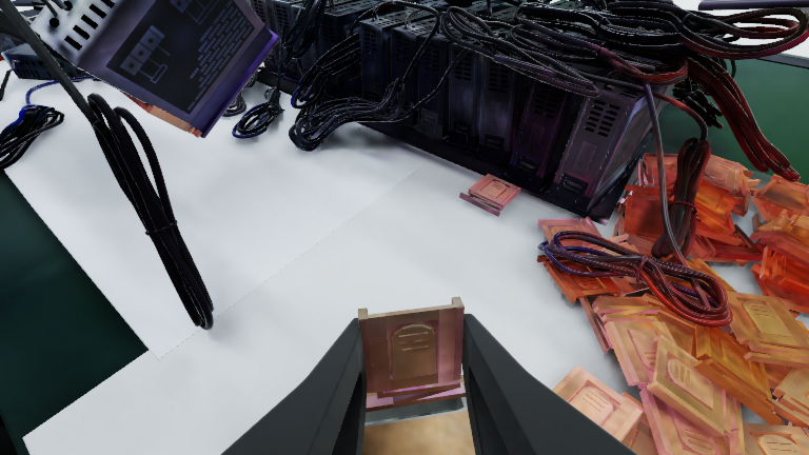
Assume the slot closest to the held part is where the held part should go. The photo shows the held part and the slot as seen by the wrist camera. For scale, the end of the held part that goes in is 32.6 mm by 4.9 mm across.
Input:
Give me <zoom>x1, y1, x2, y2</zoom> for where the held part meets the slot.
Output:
<zoom>250, 175, 530, 455</zoom>
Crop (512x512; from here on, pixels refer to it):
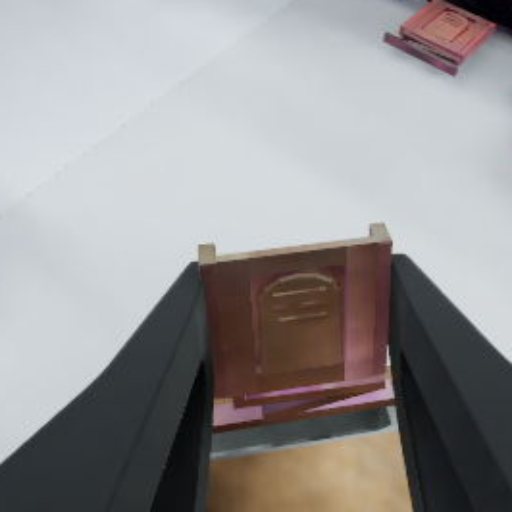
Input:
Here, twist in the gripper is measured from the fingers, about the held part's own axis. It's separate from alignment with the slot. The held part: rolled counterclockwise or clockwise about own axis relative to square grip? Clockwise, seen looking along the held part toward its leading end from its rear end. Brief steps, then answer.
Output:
Across its leading end, its midline runs from (205, 424) to (391, 396)
Square in the fingers, that would run from (206, 412) to (395, 407)
So it's rolled about 8° counterclockwise
Answer: Counterclockwise
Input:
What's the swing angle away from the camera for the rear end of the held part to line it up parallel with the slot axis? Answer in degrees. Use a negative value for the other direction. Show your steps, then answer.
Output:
Leading end at (300, 410)
30 mm back along its center line: (296, 274)
If it were straight, that would be at (295, 274)
The difference has a component of 0.1 px towards the camera
At about 4.45 px/mm, that's 0.1 / 4.45 = 0.0 mm
Its rear end leans asin(0.0 / 30) = 0° that way
Answer: 0
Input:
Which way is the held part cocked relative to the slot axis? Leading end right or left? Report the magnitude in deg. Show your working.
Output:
Leading end at (300, 410)
30 mm back along its center line: (296, 274)
If it were straight, that would be at (295, 274)
The difference has a component of 0.8 px right
At about 6.55 px/mm, that's 0.8 / 6.55 = 0.1 mm
Its rear end leans asin(0.1 / 30) = 0° that way
Answer: 0 degrees
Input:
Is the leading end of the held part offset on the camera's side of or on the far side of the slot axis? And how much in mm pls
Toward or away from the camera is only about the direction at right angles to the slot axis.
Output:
0.3 mm to the camera's side
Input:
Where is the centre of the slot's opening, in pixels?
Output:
(284, 422)
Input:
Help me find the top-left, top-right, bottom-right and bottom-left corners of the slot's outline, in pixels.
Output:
(178, 416), (378, 385), (393, 428), (179, 462)
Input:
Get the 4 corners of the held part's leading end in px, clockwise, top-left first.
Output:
(205, 414), (388, 386), (395, 405), (206, 435)
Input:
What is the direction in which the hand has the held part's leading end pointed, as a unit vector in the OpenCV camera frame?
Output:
[0.03, 0.90, 0.44]
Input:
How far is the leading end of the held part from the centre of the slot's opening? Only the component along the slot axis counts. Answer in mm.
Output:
3.2 mm
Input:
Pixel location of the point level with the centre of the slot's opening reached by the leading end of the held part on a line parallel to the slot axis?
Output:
(300, 422)
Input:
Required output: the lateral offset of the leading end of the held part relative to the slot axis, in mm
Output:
2.9
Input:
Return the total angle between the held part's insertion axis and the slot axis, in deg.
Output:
0
